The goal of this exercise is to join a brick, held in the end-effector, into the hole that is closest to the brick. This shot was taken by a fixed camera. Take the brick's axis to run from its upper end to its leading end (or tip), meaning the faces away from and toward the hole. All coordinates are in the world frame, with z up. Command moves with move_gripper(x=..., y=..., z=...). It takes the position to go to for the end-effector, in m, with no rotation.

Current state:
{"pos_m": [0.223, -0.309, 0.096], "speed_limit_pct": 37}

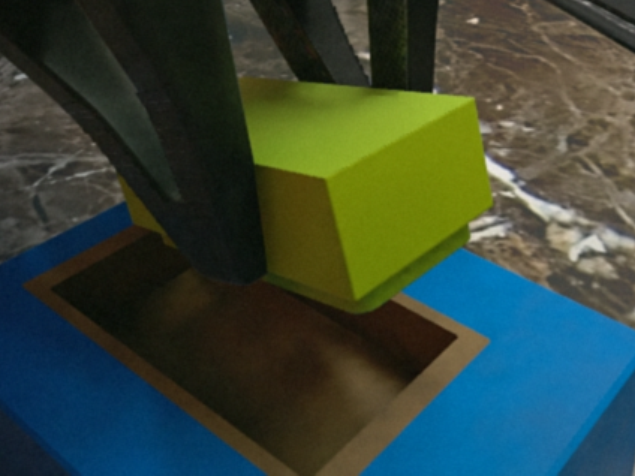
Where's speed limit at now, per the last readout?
37%
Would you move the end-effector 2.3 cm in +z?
move_gripper(x=0.223, y=-0.309, z=0.119)
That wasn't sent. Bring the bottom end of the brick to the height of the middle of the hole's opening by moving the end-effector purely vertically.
move_gripper(x=0.223, y=-0.309, z=0.083)
